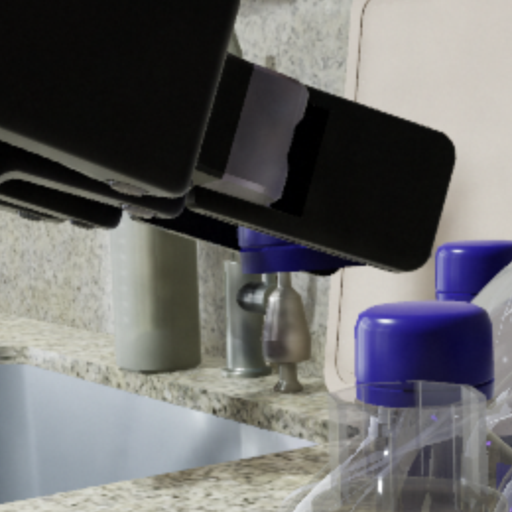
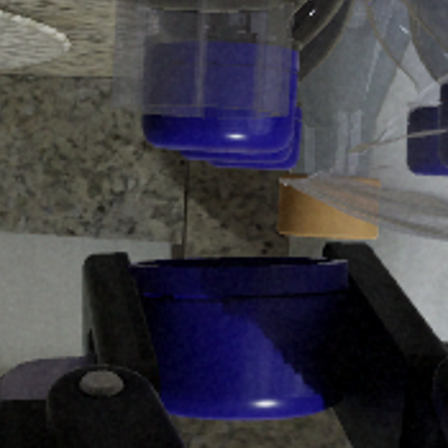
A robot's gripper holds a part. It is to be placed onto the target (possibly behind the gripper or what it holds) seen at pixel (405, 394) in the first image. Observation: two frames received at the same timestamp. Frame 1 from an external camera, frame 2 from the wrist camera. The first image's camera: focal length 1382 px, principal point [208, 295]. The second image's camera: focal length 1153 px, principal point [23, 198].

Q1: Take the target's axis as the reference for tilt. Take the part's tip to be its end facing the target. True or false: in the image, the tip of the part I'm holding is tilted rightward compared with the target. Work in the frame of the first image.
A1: True
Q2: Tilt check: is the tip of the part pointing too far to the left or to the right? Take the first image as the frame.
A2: right
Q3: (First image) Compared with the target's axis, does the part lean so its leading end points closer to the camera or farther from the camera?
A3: closer
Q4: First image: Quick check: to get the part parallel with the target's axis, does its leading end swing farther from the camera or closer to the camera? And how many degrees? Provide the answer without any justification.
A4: farther, 3 deg
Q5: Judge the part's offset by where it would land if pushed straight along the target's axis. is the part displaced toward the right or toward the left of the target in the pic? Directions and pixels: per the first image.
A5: toward the left
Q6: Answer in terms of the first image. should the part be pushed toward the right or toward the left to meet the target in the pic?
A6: toward the right
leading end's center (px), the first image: [336, 264]
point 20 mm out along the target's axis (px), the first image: [401, 271]
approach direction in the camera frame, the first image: [0.04, 0.99, 0.11]
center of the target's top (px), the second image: [198, 111]
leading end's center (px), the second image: [233, 261]
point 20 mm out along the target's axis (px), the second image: [191, 246]
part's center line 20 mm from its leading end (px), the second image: [237, 404]
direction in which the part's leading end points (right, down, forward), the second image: [-0.02, -1.00, 0.01]
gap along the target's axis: 21.4 mm
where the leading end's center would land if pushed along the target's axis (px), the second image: [242, 109]
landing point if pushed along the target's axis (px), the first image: [341, 395]
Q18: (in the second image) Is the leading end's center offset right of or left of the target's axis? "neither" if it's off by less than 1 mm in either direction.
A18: right
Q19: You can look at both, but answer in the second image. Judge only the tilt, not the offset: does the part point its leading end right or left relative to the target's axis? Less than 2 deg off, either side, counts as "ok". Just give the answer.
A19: left
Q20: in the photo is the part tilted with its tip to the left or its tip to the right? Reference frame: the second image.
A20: left
